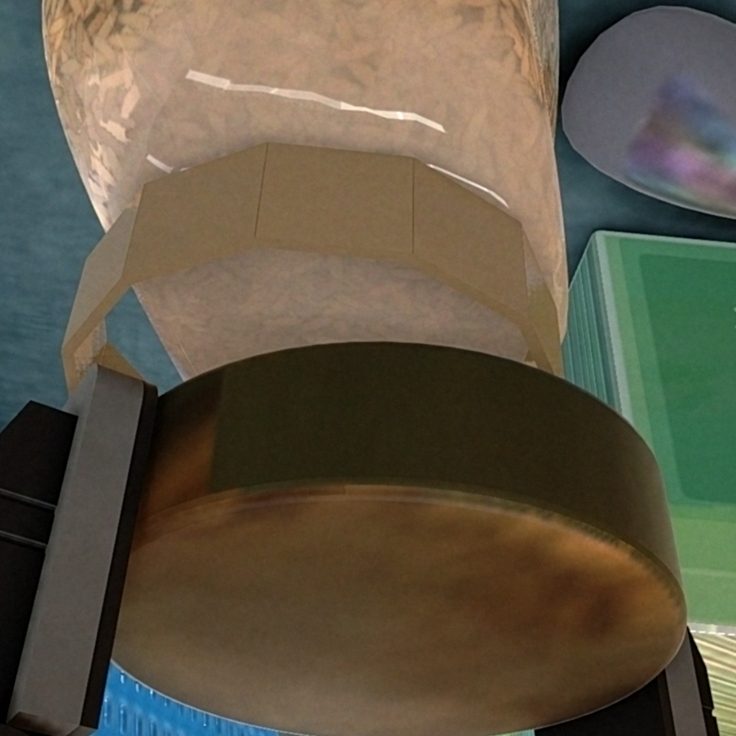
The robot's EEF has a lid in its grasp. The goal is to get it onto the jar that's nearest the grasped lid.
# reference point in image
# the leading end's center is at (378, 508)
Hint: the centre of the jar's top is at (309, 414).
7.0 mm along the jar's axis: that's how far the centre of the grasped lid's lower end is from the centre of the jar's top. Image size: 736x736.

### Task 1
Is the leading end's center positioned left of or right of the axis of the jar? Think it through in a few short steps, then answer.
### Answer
Leading end at (378, 508), jar at (309, 414)
Gap along the axis ≈ 7.0 mm
Pushed straight on, it lands at (379, 460)
Its miss has a component of 72.2 px right
Scale that way ≈ 8.23 px/mm
Offset = 72.2 / 8.23 = 8.8 mm
Final answer: Right
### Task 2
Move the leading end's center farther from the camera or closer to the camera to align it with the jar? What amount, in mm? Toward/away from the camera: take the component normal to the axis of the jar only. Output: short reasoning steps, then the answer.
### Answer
Leading end at (378, 508), jar at (309, 414)
Gap along the axis ≈ 7.0 mm
Pushed straight on, it lands at (379, 460)
Its miss has a component of 41.3 px farther from the camera
Scale that way ≈ 4.62 px/mm
Offset = 41.3 / 4.62 = 8.9 mm
Final answer: 8.9 mm closer
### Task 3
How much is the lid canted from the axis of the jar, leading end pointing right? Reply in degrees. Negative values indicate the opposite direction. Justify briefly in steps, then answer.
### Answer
Leading end at (378, 508)
10 mm back along its center line: (377, 584)
If it were straight, that would be at (375, 584)
The difference has a component of 1.2 px right
At about 8.74 px/mm, that's 1.2 / 8.74 = 0.1 mm
Its rear end leans asin(0.1 / 10) = 1° that way, so its leading end points left
Final answer: -1
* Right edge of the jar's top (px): (558, 428)
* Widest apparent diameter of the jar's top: 500 px
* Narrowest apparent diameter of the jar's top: 293 px
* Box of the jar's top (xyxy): [61, 239, 561, 534]
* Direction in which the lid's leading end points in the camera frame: [0.06, -0.79, 0.62]
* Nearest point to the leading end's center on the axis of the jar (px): (305, 464)
